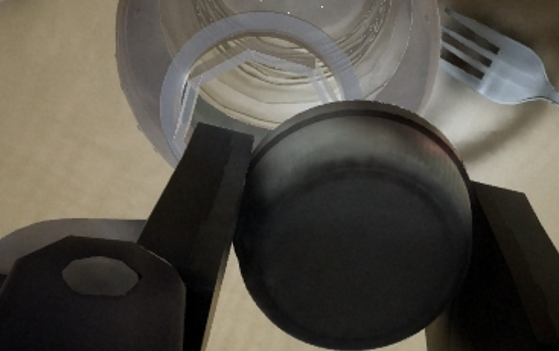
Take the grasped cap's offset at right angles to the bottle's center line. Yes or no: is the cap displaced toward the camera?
No
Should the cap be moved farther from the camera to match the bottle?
No
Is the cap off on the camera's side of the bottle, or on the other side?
the other side
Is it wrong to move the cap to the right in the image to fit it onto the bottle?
Yes
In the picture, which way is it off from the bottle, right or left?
right
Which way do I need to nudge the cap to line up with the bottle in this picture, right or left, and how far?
Left, 12.7 mm
